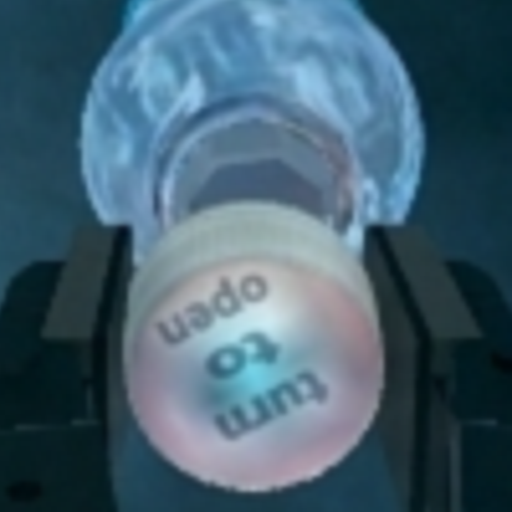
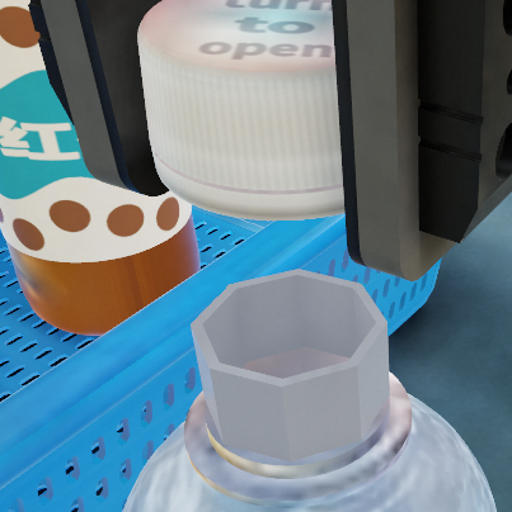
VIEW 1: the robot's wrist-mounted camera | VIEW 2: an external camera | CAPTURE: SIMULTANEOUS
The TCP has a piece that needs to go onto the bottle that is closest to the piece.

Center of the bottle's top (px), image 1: (257, 231)
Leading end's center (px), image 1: (249, 317)
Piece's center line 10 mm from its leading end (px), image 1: (252, 351)
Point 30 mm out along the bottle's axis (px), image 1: (264, 317)
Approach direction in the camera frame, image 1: [0.02, -0.25, 0.97]
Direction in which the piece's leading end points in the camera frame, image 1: [0.00, -0.23, 0.97]
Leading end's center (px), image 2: (294, 153)
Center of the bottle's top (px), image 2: (290, 323)
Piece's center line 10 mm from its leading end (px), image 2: (285, 75)
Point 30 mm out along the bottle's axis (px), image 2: (267, 120)
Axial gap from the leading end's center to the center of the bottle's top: 25.2 mm
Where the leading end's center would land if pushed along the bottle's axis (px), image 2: (310, 318)
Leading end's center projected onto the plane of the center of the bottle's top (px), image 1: (246, 246)
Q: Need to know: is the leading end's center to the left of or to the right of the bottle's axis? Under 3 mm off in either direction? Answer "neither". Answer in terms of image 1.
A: neither
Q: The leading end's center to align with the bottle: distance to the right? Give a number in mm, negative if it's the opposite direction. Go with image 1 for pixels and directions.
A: 1.8
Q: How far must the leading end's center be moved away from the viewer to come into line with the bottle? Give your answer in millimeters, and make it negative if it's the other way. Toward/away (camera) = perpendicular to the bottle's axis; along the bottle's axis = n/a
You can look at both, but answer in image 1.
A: -2.1
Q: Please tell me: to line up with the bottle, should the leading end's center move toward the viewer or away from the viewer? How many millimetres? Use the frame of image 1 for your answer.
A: 2.1 mm toward
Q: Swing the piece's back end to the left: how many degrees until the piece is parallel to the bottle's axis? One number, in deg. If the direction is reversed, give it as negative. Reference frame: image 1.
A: 1
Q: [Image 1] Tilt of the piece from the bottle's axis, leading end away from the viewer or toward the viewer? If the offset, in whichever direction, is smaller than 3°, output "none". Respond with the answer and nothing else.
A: none
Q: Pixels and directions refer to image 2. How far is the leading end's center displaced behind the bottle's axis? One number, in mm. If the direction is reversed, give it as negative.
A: 0.7
